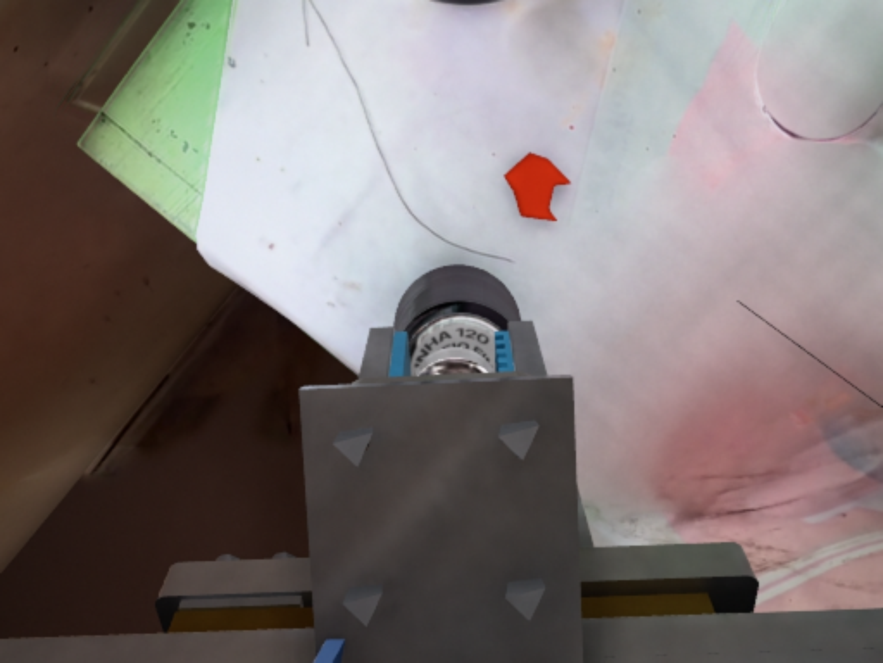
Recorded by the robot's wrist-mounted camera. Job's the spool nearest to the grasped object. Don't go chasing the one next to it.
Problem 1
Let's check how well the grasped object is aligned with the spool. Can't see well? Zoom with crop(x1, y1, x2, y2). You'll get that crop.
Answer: crop(350, 270, 580, 500)
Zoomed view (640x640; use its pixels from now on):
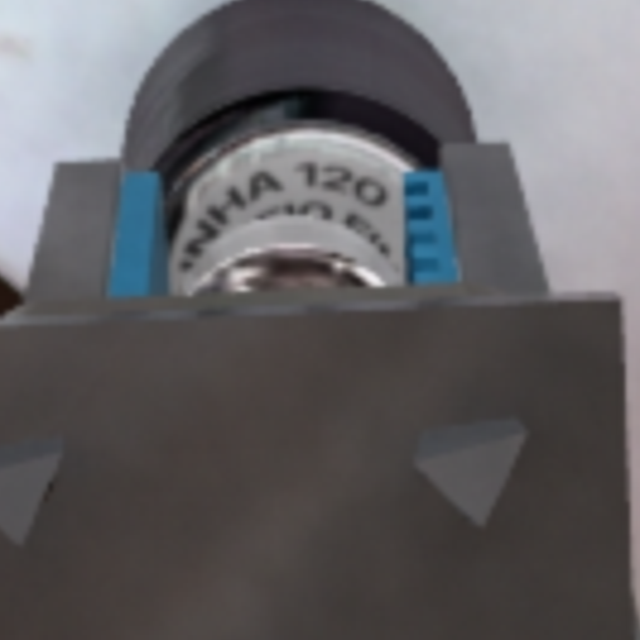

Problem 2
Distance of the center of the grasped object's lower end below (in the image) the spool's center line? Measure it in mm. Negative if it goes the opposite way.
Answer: 0

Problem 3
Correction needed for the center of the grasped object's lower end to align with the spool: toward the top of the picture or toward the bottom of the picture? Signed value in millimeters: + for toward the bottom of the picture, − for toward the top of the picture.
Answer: 0

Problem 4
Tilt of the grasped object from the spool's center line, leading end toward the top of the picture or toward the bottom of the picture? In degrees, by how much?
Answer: Unclear from this view: probably between 20 degrees up and 8 degrees down. I'd look again from closer, or from another side.

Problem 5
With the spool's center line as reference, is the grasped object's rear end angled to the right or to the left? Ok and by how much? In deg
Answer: Can't tell exactly from this view: somewhere between 12 degrees left and 17 degrees right. I'd look again from closer, or from another side.
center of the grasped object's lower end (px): (292, 323)
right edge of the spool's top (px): (476, 292)
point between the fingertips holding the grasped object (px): (287, 270)
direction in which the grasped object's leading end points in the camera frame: [0.02, -0.32, 0.95]
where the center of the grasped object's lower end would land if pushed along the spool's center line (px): (291, 297)
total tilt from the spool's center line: 12 degrees
